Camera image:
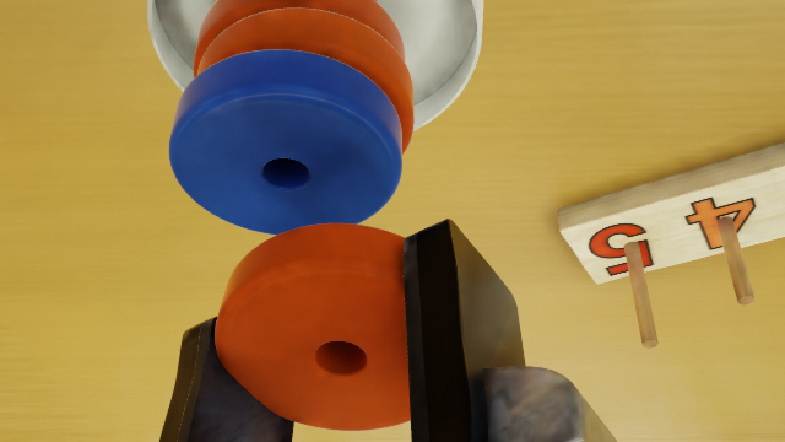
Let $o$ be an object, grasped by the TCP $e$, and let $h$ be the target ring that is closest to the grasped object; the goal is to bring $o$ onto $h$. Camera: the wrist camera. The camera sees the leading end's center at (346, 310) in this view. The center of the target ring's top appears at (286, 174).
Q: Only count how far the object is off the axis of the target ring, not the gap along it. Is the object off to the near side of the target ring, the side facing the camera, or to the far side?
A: far
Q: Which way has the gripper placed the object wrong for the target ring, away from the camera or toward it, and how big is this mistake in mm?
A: Away from the camera, 8 mm.
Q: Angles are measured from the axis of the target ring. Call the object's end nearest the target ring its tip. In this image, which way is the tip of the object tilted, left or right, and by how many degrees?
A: Right, 4 degrees
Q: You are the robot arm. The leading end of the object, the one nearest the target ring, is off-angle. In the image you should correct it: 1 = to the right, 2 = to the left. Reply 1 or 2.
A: 2
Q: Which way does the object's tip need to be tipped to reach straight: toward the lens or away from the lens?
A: Toward the lens, by 14°.
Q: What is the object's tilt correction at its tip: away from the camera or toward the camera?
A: The tip needs 14° toward the camera.
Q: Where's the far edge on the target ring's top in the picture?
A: (285, 240)
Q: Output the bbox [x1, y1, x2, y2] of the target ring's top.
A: [168, 92, 401, 239]
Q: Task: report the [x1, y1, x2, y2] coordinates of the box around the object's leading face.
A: [226, 217, 467, 386]
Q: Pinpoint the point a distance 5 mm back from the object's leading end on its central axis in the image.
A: (343, 334)
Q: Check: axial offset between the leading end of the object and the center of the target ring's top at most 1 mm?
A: no
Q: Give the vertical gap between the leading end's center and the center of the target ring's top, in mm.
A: 20
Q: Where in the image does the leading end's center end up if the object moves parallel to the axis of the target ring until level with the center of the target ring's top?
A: (350, 208)
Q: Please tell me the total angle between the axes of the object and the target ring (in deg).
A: 14
